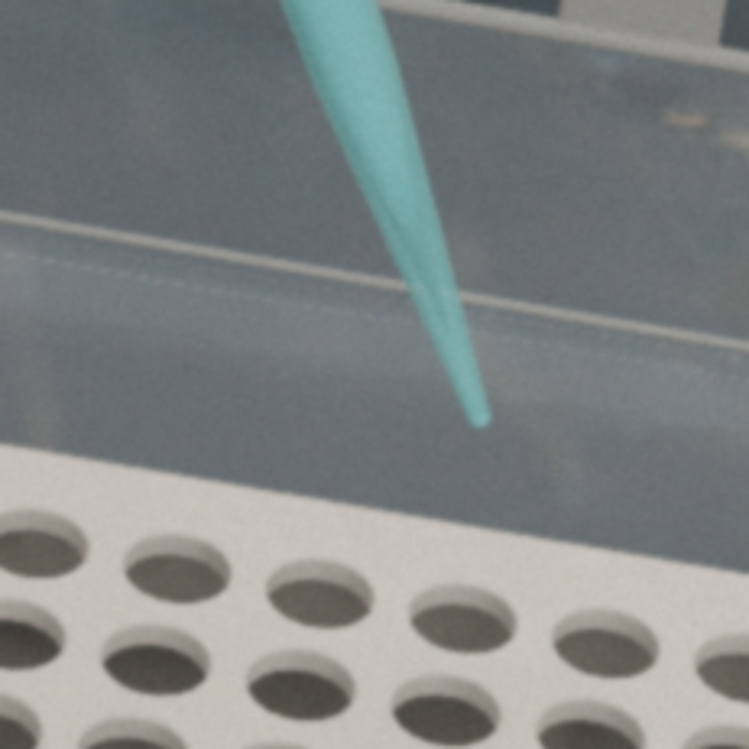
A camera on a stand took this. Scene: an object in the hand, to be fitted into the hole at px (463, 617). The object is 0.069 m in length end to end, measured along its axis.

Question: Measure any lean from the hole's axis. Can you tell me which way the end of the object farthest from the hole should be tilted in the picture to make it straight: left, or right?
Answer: Right
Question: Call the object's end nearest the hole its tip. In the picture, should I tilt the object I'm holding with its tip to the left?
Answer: Yes
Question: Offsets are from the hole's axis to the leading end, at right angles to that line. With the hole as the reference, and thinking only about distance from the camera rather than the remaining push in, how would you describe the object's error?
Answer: Further from the camera than the target
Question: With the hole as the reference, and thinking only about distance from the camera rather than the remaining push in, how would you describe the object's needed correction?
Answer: Closer to the camera
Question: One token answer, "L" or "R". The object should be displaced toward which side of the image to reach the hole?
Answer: R
